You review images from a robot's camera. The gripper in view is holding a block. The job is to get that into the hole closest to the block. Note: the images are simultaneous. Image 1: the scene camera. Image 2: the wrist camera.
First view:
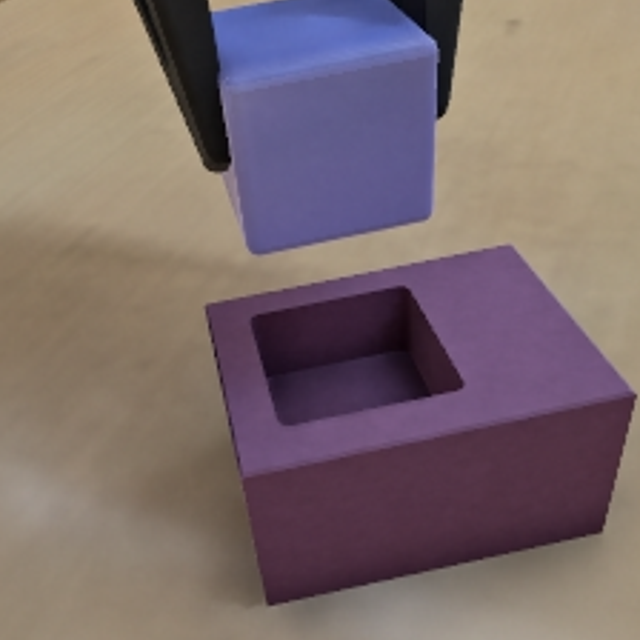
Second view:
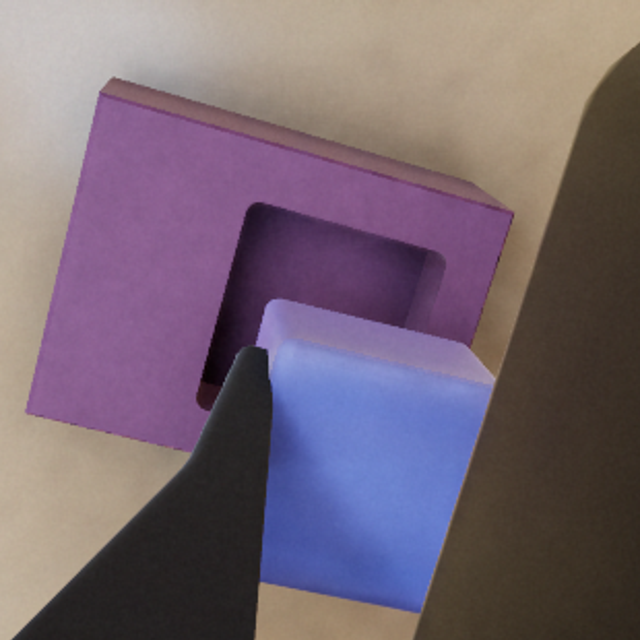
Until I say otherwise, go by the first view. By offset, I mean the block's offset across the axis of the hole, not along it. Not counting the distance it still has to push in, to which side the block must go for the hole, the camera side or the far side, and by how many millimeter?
To the camera side, 5.2 mm.
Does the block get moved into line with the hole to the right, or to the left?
right
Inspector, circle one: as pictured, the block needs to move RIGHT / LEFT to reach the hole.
Right
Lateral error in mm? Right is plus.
-3.1 mm
